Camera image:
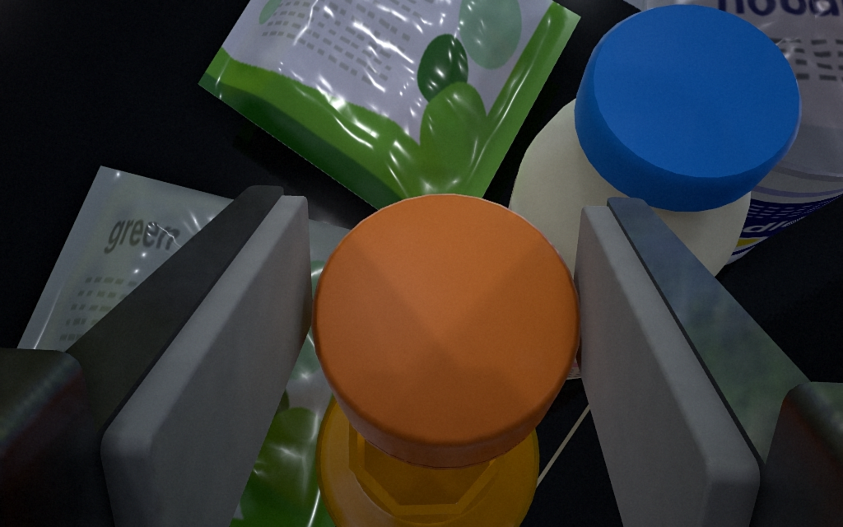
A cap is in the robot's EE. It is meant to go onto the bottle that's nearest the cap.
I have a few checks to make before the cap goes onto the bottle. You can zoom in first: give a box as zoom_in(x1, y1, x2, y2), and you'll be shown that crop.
zoom_in(210, 97, 640, 527)
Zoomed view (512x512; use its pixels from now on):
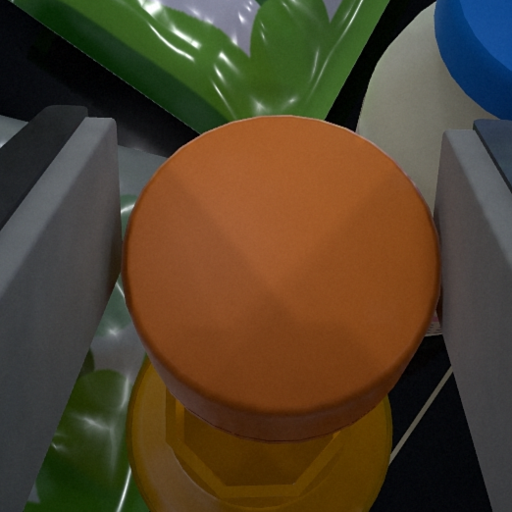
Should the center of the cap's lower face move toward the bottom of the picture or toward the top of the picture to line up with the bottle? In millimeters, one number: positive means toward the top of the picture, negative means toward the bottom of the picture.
-9
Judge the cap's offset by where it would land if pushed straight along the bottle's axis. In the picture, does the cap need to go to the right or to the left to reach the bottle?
It needs to go to the left.
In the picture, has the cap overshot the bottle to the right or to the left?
It has overshot to the right.
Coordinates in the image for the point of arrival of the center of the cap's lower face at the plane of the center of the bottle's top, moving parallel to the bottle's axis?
(276, 335)
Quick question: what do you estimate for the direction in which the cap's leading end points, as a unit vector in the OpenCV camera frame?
[0.02, 0.40, 0.92]
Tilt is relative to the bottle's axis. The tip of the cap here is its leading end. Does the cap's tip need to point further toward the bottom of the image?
No
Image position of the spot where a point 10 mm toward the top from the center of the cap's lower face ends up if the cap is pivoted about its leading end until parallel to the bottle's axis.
(280, 281)
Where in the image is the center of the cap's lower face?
(278, 302)
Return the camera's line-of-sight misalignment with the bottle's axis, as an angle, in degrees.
6.4°
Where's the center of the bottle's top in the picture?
(256, 399)
